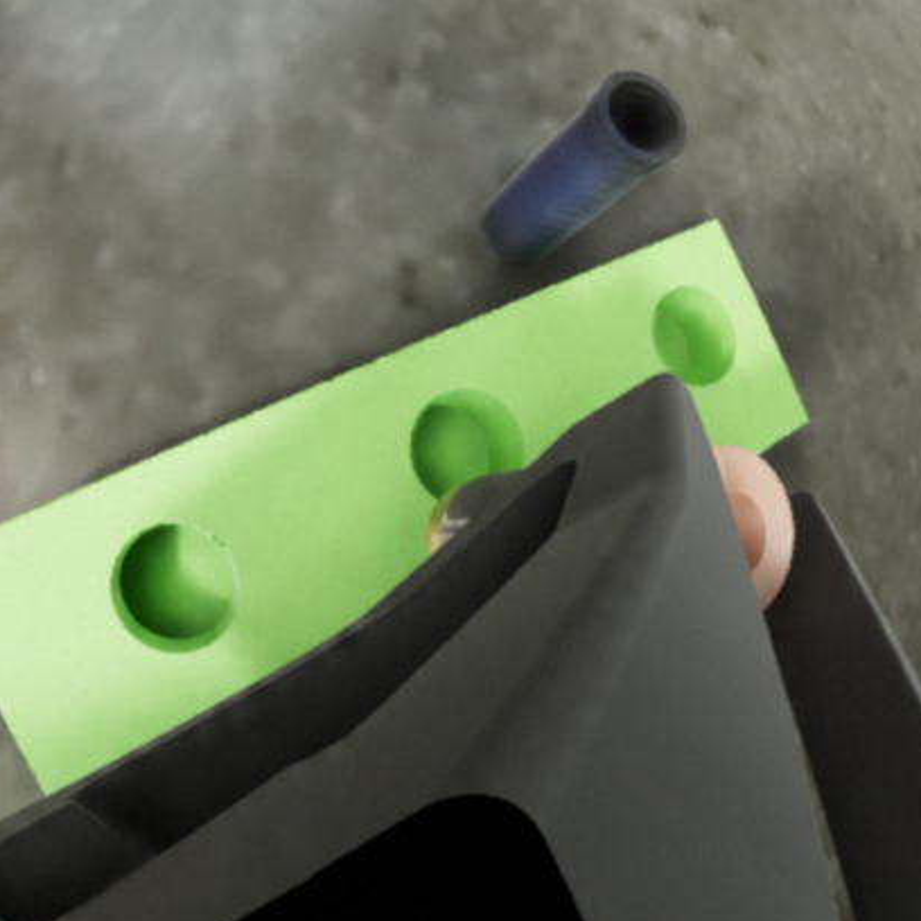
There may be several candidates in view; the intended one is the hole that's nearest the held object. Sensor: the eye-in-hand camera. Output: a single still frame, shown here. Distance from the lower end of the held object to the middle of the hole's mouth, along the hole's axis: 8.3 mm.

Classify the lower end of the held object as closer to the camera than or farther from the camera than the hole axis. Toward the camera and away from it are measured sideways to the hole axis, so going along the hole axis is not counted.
Closer
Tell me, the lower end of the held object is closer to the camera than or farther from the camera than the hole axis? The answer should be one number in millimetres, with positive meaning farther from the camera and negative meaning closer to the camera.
-4
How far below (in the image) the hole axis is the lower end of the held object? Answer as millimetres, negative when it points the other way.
+14
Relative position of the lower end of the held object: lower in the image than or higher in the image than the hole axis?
Lower
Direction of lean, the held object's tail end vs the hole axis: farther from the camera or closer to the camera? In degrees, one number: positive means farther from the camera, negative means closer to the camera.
+3
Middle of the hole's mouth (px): (468, 448)
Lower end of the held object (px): (476, 535)
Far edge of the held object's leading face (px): (524, 526)
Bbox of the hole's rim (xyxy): [410, 389, 523, 509]
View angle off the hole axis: 20°
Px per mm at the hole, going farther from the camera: 5.8
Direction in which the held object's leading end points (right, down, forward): [-0.39, 0.17, 0.90]
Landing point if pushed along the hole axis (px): (459, 536)
